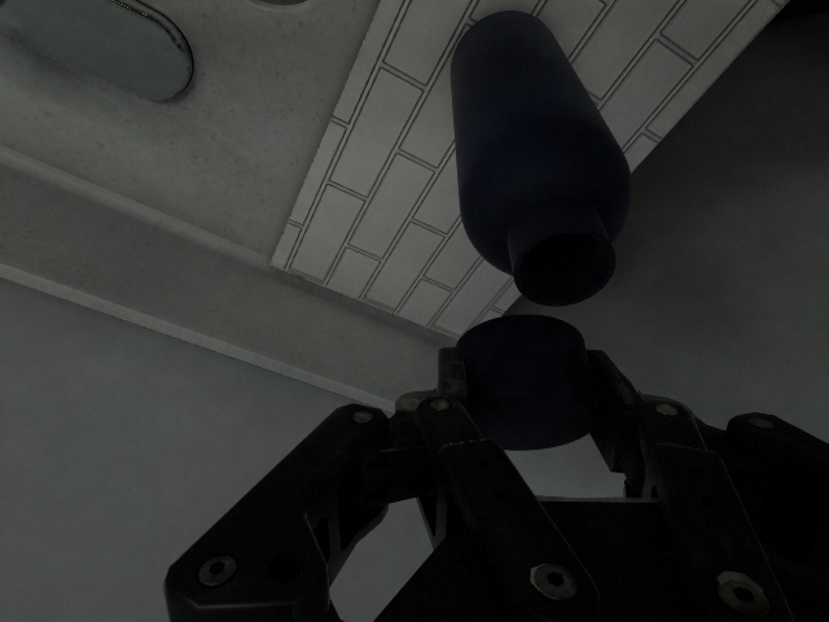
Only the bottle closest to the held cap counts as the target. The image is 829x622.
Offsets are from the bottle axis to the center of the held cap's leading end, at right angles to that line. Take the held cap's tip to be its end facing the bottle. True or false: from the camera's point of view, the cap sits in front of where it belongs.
False

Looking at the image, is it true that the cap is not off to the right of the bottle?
Yes

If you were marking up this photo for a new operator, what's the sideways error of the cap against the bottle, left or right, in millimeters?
Left, 21.2 mm

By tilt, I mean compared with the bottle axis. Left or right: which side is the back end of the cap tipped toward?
Left

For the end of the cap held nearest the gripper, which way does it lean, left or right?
left

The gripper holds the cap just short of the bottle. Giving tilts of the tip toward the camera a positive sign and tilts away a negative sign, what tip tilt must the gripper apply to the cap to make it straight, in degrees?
-11°
